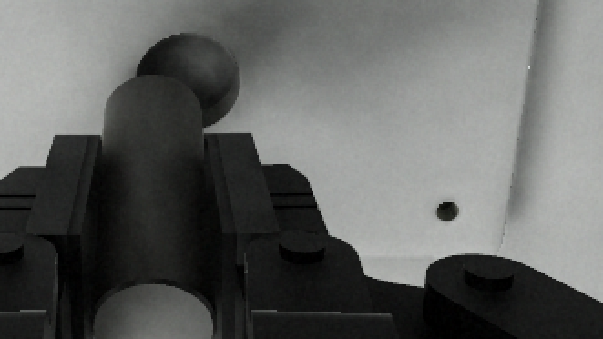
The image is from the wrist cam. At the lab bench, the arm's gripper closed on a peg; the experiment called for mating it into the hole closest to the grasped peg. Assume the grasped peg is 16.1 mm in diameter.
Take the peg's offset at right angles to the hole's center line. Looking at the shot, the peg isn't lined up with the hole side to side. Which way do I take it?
Right
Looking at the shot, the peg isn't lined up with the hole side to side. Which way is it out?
Left
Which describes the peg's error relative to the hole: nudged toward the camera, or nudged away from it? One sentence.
It's nudged away from the camera.
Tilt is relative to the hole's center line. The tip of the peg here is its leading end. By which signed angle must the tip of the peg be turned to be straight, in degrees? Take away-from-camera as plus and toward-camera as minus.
+10°
